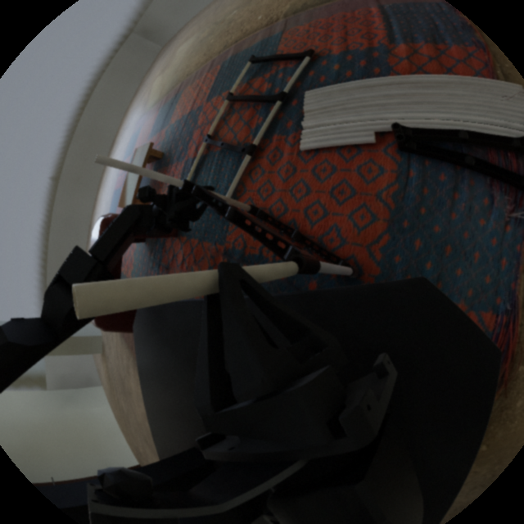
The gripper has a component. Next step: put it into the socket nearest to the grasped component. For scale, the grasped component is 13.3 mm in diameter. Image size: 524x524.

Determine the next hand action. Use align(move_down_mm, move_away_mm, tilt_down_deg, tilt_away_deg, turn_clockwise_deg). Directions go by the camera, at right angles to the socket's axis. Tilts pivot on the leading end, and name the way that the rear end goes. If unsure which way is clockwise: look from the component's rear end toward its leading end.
align(-5.1, -1.2, -7, 6, 0)
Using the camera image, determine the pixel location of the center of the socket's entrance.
[297, 263]
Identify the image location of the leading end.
[292, 268]
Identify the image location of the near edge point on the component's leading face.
[298, 269]
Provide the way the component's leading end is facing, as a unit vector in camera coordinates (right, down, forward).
[0.55, -0.05, 0.83]
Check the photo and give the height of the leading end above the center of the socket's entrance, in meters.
0.0063 m
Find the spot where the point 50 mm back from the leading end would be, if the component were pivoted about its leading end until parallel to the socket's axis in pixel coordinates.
[257, 264]
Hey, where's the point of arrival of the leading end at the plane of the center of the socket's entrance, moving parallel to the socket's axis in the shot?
[295, 268]
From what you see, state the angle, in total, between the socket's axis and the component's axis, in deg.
9°
